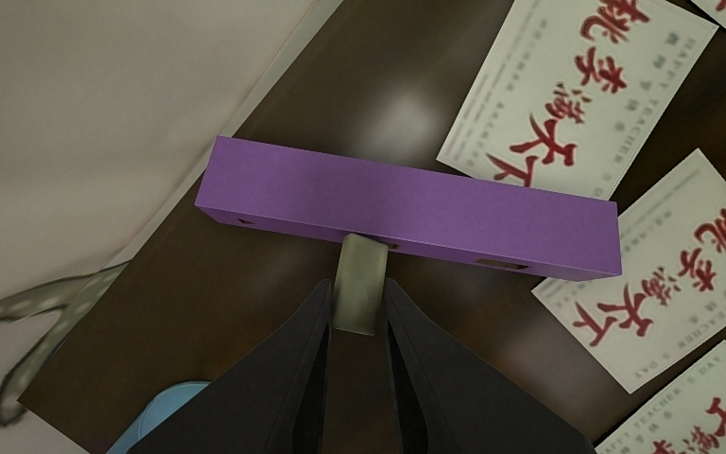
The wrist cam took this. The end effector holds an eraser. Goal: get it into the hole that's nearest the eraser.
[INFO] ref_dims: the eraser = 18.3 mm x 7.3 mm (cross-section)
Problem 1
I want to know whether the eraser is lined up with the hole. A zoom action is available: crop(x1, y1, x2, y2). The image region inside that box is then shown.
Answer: crop(280, 180, 440, 340)
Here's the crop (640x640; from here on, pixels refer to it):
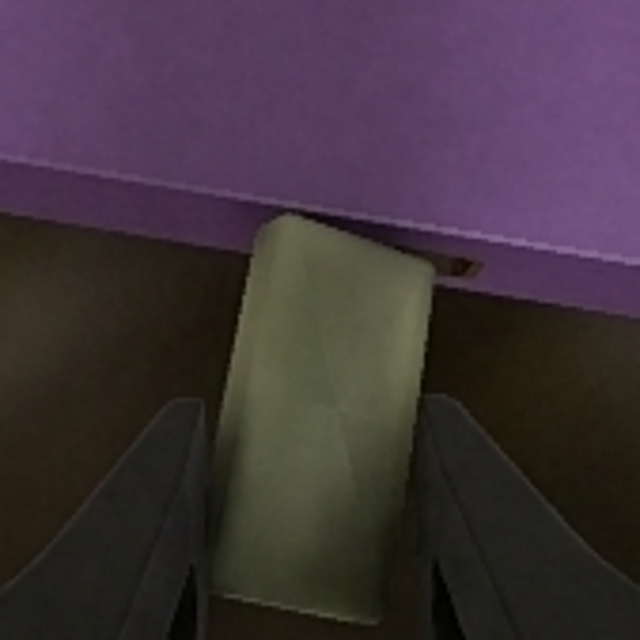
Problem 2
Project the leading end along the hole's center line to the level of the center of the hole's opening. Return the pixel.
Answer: (350, 229)
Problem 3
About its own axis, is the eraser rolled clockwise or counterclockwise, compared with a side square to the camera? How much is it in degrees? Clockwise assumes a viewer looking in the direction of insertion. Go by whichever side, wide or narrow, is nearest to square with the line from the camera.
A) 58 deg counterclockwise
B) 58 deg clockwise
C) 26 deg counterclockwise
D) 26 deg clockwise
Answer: D
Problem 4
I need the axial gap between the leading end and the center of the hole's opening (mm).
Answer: 1.4 mm
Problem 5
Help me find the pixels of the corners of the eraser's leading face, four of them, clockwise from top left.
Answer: (254, 224), (285, 206), (442, 260), (405, 275)
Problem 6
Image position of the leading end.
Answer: (348, 242)
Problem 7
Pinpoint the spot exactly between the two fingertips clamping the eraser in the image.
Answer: (312, 447)
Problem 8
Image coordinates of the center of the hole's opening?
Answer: (377, 254)
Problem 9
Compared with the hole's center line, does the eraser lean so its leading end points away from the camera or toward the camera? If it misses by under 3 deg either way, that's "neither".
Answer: Away
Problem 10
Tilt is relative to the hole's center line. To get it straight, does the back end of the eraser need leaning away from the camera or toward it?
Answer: Away from the camera
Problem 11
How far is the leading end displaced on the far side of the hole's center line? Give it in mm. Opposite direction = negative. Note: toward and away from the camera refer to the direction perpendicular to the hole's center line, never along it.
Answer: -9.1
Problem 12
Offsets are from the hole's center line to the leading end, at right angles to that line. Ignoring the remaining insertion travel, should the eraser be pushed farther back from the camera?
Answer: Yes.
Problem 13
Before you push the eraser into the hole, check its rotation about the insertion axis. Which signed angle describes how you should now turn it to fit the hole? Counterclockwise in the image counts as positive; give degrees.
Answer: +24°
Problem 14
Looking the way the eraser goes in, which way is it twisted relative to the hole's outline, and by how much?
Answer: Clockwise, 24°
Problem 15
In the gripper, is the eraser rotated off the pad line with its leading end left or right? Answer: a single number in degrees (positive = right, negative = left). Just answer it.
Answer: 10
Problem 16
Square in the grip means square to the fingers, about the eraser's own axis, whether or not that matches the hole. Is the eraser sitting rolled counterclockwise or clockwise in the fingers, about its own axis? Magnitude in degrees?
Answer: Clockwise, 27 deg
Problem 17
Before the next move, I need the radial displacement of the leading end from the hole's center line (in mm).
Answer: 9.6 mm
